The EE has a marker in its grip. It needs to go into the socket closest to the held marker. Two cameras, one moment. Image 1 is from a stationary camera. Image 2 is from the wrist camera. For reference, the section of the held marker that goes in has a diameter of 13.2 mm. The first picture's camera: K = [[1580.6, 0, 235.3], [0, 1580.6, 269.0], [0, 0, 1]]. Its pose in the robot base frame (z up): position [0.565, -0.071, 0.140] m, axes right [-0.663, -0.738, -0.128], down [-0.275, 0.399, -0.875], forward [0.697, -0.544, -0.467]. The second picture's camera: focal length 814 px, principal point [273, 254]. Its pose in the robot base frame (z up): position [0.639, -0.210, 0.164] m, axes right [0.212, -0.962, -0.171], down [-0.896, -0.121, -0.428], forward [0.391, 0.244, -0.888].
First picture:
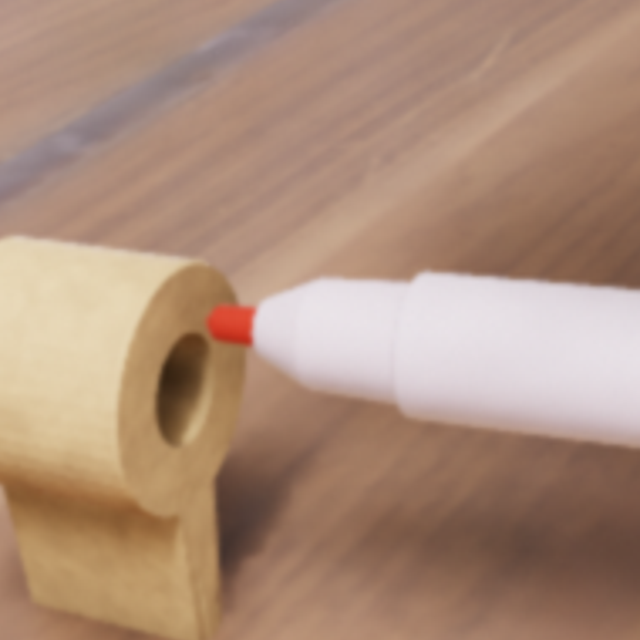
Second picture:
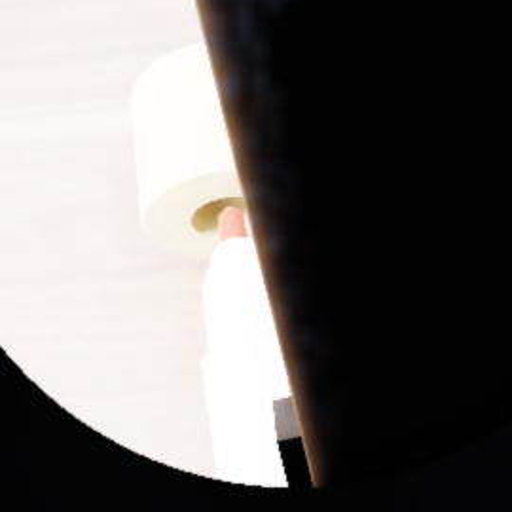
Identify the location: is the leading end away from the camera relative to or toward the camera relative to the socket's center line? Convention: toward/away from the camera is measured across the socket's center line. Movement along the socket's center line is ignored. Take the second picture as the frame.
Toward
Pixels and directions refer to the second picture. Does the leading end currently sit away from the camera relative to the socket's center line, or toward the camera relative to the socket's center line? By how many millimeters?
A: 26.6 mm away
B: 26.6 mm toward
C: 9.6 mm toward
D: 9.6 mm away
C
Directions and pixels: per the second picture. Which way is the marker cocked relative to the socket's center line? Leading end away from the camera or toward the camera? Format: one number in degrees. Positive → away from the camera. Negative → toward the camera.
1
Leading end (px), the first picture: [203, 321]
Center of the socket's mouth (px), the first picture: [185, 390]
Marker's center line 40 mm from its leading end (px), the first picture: [529, 357]
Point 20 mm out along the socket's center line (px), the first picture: [333, 416]
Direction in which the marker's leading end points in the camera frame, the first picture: [-0.89, -0.08, 0.44]
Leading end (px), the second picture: [228, 206]
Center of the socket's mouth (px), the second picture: [230, 217]
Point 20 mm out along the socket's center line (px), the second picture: [244, 318]
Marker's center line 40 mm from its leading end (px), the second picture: [268, 435]
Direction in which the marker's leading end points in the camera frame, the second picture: [-0.17, -0.86, 0.47]
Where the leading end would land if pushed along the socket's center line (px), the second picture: [226, 190]
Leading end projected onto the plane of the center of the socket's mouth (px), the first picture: [180, 317]
